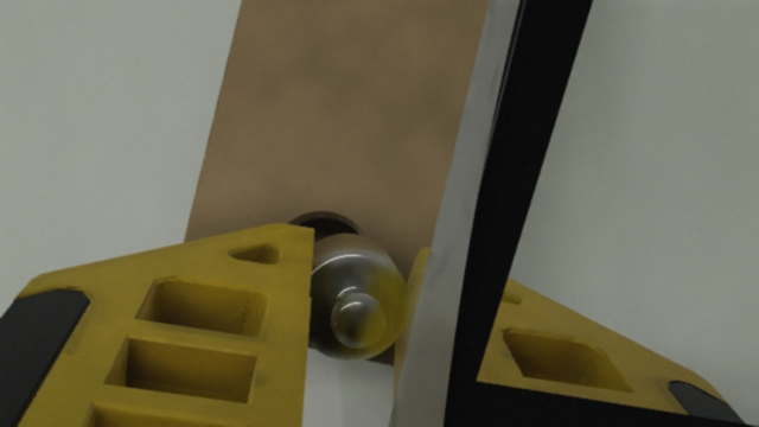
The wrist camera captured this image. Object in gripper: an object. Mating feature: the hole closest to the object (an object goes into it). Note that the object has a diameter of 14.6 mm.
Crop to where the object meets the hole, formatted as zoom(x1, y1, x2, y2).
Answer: zoom(260, 120, 540, 400)
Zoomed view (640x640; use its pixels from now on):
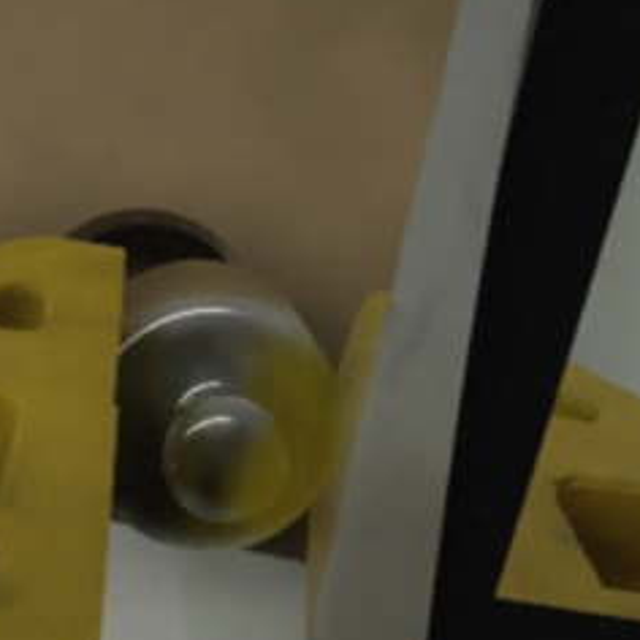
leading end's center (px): (193, 374)
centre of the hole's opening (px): (141, 328)
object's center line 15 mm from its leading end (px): (216, 437)
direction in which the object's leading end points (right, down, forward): [-0.12, -0.15, 0.98]
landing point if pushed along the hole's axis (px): (193, 374)
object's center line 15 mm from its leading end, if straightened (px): (194, 373)
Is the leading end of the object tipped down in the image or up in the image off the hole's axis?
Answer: up
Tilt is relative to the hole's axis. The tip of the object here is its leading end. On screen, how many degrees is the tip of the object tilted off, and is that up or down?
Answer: 13°, up
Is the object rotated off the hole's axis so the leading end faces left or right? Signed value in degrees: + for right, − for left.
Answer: -5
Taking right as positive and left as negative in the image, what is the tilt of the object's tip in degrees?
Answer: -5°
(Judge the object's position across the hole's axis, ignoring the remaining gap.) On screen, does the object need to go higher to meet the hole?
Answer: Yes
